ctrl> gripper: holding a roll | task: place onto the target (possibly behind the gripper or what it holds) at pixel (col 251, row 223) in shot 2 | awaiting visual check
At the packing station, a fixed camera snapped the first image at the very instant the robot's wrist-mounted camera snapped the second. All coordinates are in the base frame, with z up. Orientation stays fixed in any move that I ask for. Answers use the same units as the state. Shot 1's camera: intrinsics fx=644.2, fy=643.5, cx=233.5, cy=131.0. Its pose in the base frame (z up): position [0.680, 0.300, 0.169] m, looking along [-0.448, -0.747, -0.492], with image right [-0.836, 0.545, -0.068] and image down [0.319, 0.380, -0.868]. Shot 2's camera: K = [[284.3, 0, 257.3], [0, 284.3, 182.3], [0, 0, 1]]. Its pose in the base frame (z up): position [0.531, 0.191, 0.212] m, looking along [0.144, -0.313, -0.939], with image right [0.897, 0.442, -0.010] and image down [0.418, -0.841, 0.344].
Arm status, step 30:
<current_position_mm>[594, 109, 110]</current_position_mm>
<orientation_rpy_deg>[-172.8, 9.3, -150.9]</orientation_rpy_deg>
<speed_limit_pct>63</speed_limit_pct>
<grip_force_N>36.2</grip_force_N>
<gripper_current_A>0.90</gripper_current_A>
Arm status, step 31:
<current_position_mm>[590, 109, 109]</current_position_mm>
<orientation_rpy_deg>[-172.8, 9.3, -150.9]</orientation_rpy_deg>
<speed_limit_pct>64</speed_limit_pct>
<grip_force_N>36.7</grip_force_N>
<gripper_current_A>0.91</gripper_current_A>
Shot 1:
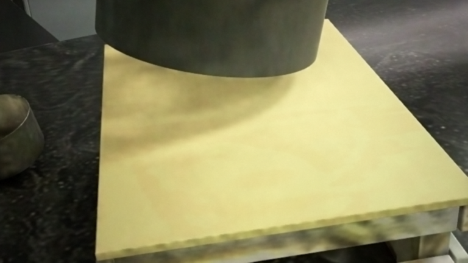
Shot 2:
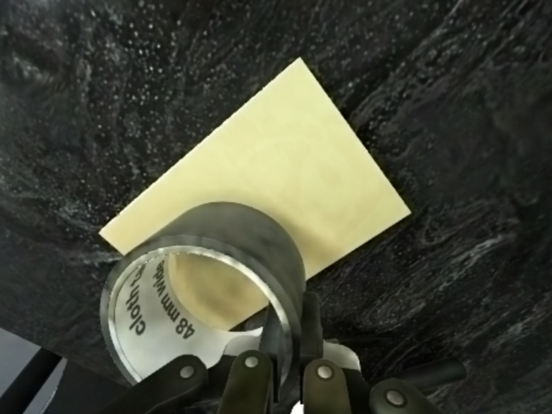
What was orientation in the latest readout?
[-172.8, 9.3, -150.9]
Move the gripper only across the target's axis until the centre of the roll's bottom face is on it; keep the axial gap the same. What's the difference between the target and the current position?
[1, 27, 0]
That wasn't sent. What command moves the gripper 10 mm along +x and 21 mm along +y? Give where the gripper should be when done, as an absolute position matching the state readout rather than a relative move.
[600, 130, 109]
